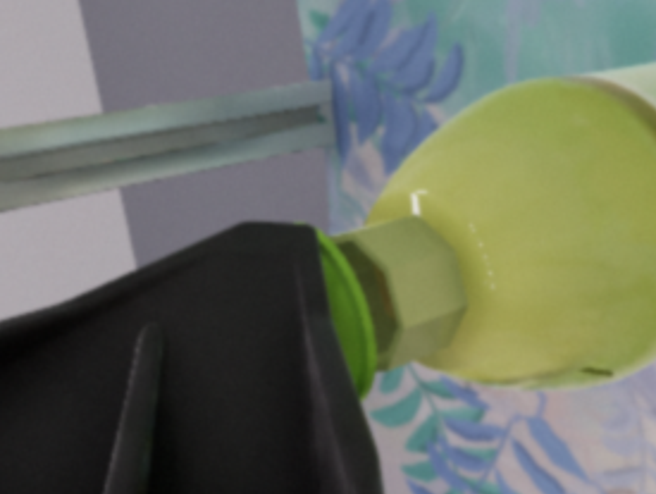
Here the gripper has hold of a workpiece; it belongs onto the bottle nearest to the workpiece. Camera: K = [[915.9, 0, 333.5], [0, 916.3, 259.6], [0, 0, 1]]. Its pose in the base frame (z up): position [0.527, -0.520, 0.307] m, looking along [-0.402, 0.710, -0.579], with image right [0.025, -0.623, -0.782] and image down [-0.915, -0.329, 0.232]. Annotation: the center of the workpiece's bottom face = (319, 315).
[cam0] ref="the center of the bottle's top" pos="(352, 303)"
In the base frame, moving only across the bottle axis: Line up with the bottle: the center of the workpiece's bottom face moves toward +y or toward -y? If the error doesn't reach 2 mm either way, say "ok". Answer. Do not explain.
ok

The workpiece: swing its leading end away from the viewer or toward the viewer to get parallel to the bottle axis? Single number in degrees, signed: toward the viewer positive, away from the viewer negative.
-5

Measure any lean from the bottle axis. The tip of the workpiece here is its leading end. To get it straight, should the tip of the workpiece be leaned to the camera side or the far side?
Lean it 5° to the far side.

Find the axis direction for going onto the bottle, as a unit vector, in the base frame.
[0.00, 0.00, -1.00]

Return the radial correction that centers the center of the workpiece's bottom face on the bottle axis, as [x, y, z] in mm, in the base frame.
[0.0, 0.1, 0.0]

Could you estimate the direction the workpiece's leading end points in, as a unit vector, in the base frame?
[0.06, -0.07, -1.00]
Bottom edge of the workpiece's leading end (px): (350, 406)
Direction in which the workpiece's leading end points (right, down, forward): [0.83, -0.26, 0.50]
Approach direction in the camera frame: [0.78, -0.23, 0.58]
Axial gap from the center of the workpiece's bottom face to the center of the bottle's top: 7.6 mm
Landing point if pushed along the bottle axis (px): (352, 303)
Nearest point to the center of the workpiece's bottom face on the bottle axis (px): (318, 314)
